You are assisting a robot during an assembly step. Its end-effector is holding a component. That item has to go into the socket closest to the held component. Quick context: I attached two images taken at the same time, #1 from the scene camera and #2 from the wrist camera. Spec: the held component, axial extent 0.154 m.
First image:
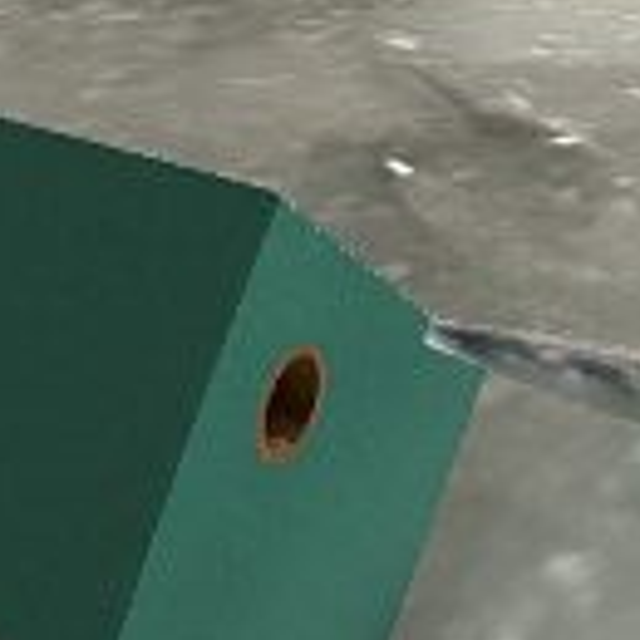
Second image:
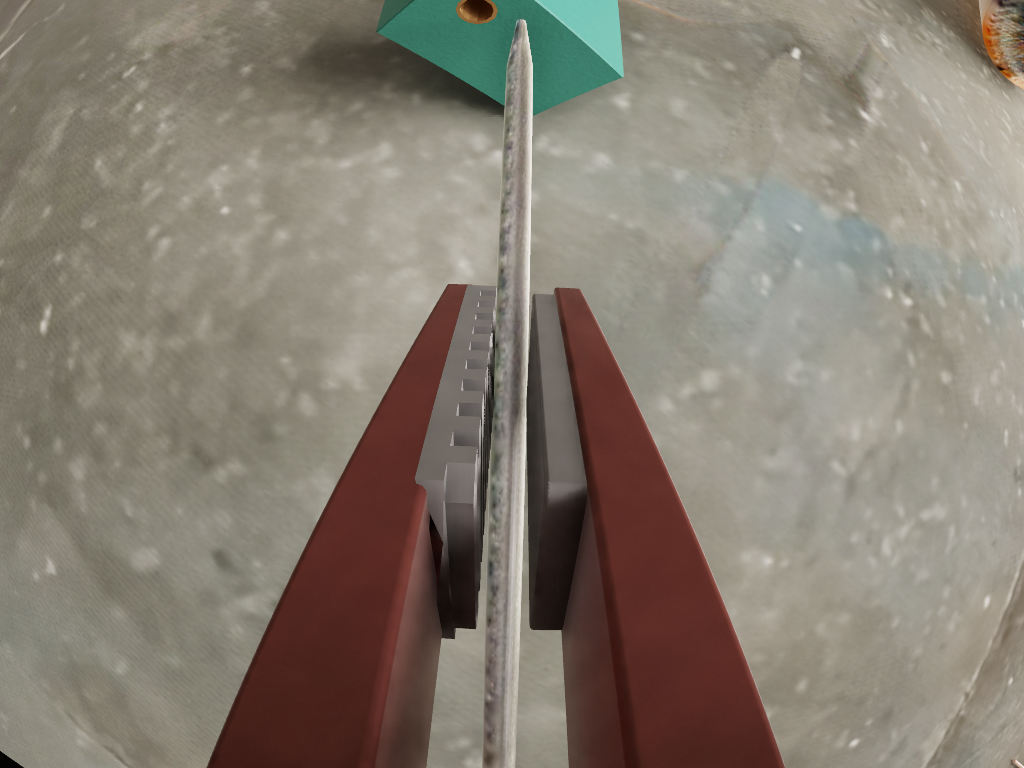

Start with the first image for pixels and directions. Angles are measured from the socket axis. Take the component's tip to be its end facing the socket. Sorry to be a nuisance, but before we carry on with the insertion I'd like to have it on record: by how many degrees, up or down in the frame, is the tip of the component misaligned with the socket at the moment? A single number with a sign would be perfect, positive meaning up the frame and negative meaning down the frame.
-2°

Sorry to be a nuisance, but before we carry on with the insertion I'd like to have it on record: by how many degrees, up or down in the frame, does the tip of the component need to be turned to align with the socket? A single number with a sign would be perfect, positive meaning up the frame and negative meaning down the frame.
+2°

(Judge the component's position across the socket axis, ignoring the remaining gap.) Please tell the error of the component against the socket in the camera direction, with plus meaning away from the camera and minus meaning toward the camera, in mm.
+6.1 mm

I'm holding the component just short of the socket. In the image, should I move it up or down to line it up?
down

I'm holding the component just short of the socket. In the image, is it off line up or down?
up

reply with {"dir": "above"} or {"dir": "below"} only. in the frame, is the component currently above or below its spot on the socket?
{"dir": "above"}
